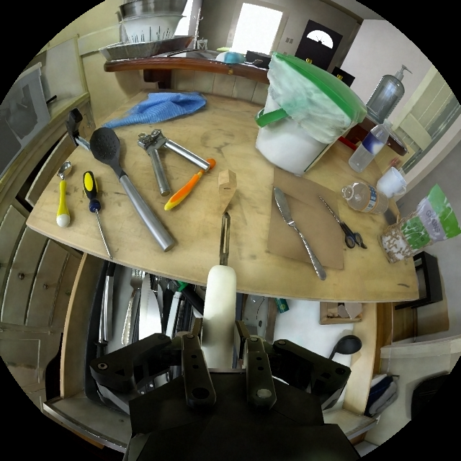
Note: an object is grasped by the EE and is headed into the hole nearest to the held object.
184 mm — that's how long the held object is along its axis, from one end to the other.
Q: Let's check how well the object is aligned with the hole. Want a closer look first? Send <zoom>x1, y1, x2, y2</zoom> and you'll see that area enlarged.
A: <zoom>180, 160, 280, 260</zoom>
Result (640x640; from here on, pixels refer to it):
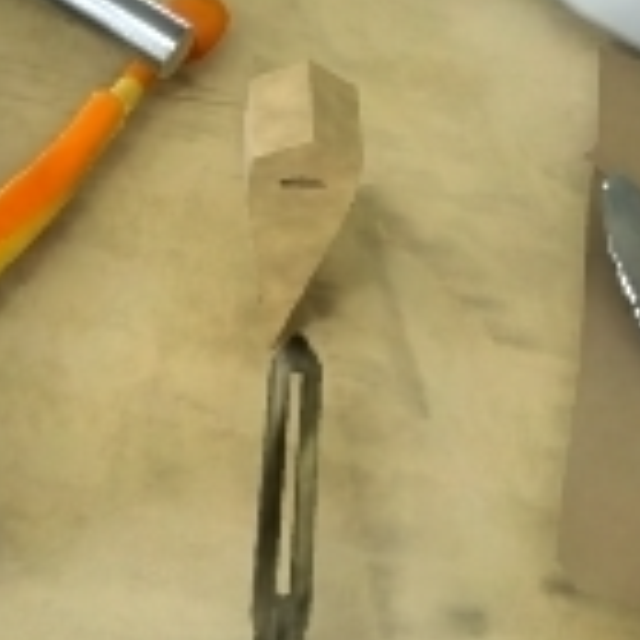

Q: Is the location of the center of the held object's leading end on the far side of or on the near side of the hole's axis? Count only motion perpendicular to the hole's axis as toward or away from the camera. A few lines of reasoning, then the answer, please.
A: Leading end at [299, 333], hole at [303, 182]
Gap along the axis ≈ 41.4 mm
Pushed straight in, it lands at [292, 167]
Its miss has a component of 15.0 px to the near side
Scale that way ≈ 3.08 px/mm
Offset = 15.0 / 3.08 = 4.9 mm
=> near side

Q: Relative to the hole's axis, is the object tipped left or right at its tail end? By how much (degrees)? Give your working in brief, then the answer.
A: Leading end at [299, 333]
50 mm back along its center line: [278, 573]
If it were straight, that would be at [309, 582]
The difference has a component of 30.4 px left
At about 5.98 px/mm, that's 30.4 / 5.98 = 5.1 mm
Its tail end leans asin(5.1 / 50) = 6° that way, so its leading end points right
=> left, 6°

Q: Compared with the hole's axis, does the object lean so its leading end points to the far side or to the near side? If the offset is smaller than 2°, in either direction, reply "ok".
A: far side

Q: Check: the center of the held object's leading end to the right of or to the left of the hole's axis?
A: left

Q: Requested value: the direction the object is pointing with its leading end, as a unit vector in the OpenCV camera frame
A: [0.06, -0.85, 0.52]

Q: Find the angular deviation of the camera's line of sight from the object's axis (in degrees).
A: 53°

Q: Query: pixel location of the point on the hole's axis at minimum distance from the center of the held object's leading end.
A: [311, 346]
